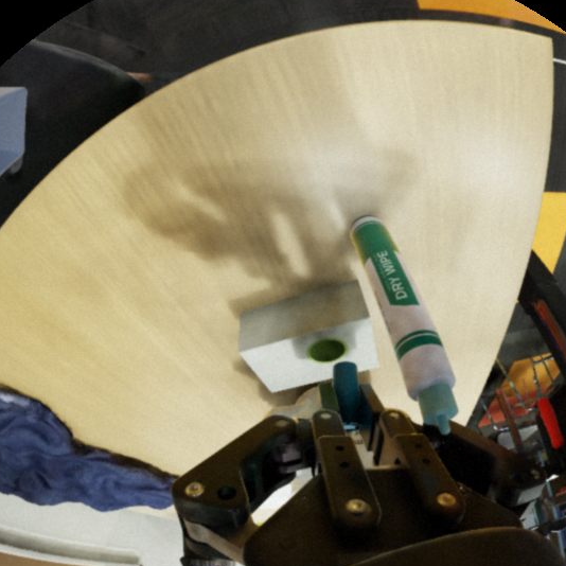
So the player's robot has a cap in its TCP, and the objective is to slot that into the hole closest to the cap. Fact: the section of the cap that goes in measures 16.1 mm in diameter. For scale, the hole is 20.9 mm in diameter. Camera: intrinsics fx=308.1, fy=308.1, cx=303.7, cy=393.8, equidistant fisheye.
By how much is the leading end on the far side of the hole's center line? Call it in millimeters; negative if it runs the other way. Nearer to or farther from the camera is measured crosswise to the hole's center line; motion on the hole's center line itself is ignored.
2.1
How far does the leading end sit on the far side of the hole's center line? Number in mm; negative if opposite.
2.1
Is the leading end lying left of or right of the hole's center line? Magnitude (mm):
right, 8.4 mm
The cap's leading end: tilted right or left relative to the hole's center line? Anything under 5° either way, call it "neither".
right
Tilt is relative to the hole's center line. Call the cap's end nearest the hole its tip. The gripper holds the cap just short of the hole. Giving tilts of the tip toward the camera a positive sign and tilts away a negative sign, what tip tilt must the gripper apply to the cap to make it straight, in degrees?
-7°
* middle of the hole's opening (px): (327, 351)
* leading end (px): (345, 366)
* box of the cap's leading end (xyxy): [332, 361, 357, 371]
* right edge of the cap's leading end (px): (357, 366)
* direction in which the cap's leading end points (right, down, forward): [0.02, -0.93, 0.36]
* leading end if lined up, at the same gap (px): (330, 367)
